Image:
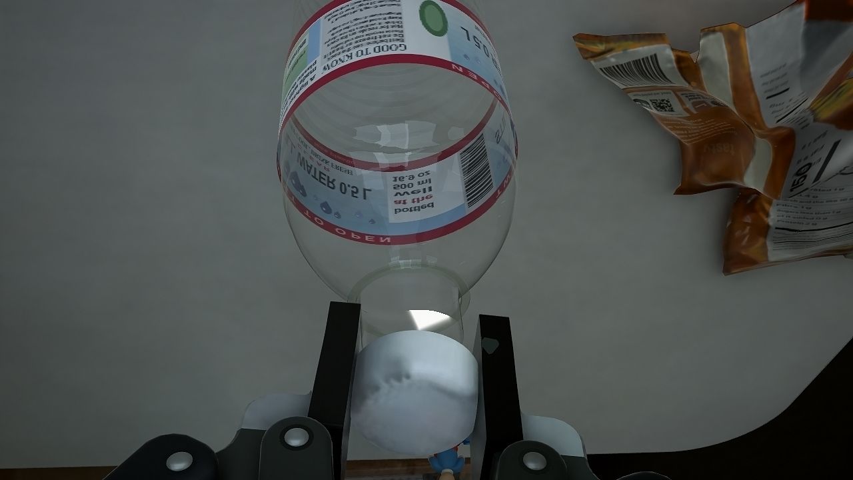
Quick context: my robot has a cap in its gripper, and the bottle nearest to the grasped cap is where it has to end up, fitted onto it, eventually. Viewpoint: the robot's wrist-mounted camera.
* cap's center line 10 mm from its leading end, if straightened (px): [420, 416]
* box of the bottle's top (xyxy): [360, 309, 464, 369]
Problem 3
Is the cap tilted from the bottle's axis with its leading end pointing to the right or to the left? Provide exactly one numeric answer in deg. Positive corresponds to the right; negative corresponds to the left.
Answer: 6
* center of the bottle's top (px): [412, 341]
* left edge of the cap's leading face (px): [351, 378]
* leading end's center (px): [415, 375]
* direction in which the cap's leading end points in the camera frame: [0.01, -0.60, 0.80]
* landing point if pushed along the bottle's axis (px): [414, 359]
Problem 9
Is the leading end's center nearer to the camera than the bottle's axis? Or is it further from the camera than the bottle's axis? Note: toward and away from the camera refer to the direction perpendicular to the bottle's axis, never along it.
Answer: further
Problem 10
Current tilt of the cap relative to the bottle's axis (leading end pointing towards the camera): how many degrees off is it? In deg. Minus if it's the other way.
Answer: -12
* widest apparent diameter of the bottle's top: 104 px
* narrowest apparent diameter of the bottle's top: 60 px
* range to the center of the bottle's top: 16.7 cm
